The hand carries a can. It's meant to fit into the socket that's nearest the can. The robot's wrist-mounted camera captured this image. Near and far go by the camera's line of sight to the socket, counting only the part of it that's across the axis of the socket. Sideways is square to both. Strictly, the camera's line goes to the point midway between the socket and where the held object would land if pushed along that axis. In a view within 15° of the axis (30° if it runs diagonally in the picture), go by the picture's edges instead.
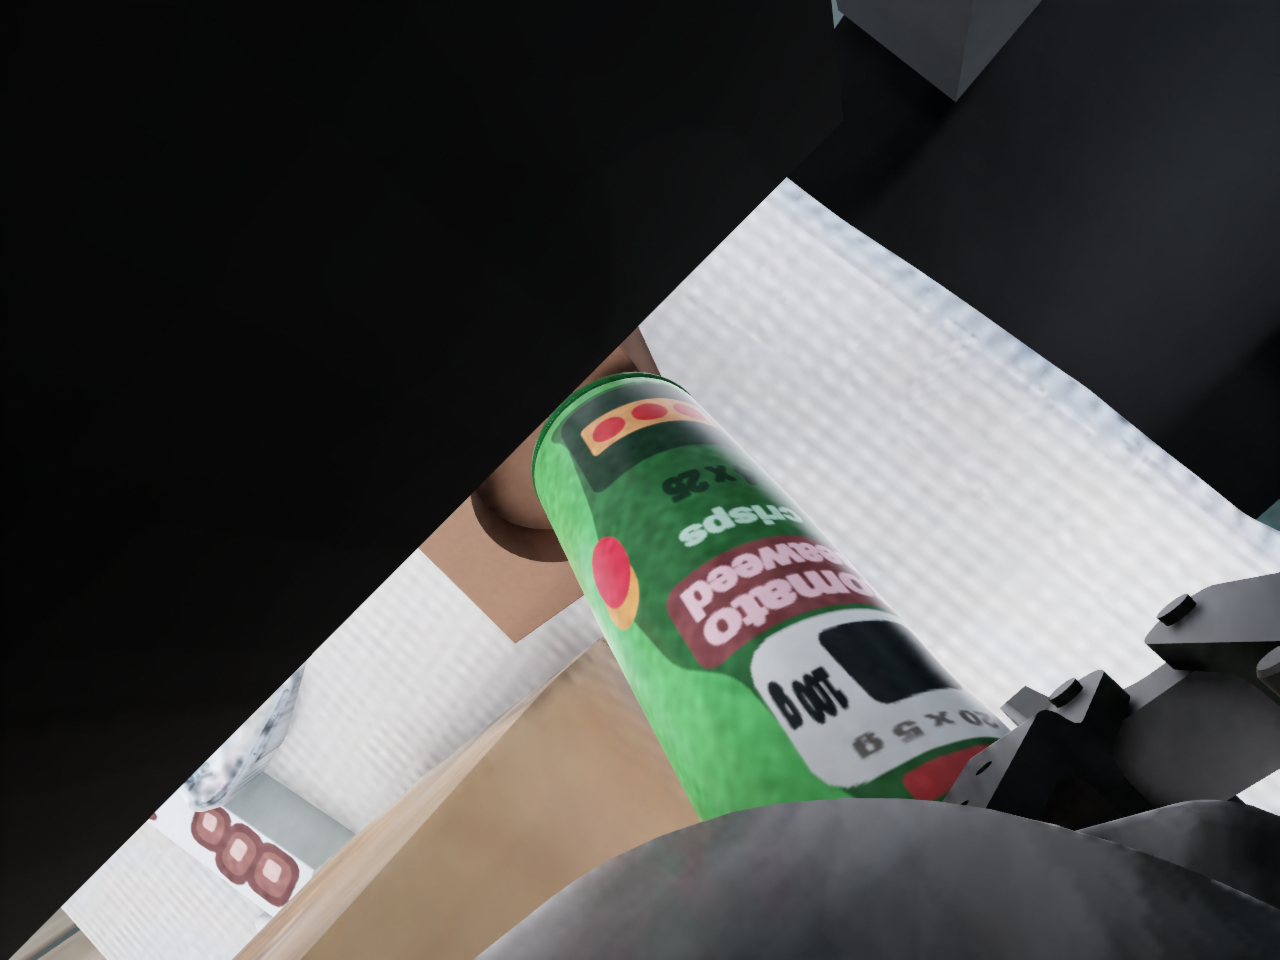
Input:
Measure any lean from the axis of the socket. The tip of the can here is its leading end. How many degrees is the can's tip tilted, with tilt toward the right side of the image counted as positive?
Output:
-3.6°
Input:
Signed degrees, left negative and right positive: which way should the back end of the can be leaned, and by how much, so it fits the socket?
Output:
-3.6°
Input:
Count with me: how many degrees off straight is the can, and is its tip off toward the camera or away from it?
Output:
8.3 degrees, toward the camera.
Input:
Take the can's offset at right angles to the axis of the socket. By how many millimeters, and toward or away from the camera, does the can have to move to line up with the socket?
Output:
7.7 mm away from the camera.
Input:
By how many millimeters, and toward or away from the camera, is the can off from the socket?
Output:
7.7 mm toward the camera.
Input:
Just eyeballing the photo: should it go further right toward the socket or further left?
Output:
It should go further left.
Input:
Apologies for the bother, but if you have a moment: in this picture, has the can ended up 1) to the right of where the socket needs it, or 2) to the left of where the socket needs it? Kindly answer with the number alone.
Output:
1
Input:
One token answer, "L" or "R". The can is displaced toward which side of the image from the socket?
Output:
R
